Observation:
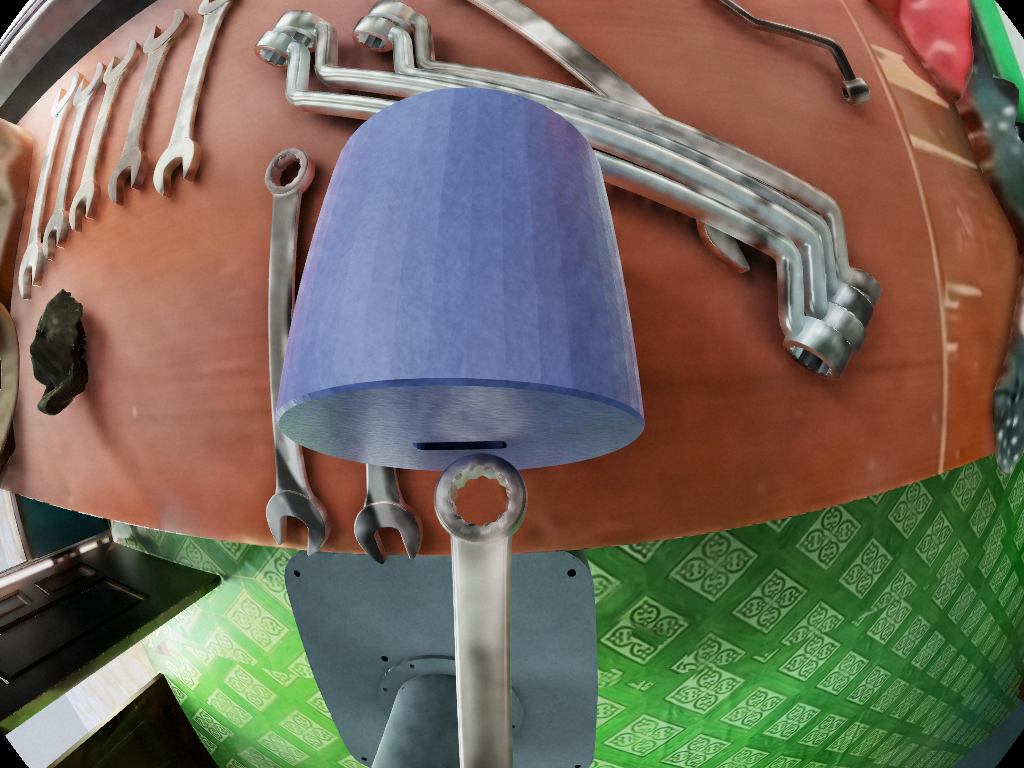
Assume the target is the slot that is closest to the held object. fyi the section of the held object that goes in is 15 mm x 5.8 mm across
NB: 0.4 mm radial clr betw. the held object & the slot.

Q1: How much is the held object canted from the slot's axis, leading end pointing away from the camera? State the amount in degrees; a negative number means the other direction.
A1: 7
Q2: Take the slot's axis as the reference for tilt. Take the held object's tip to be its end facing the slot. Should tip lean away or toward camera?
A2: toward
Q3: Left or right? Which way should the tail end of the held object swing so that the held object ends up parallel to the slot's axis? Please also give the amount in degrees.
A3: 0°
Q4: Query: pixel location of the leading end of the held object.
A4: (480, 455)
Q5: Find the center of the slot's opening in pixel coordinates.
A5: (459, 445)
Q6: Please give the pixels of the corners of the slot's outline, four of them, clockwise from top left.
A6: (409, 442), (505, 440), (507, 448), (419, 450)
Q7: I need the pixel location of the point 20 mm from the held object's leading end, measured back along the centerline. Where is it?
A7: (482, 577)
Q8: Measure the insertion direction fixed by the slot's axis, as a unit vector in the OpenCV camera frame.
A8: [-0.02, -0.94, 0.34]
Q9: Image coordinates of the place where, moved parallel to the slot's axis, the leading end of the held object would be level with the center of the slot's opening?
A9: (480, 445)
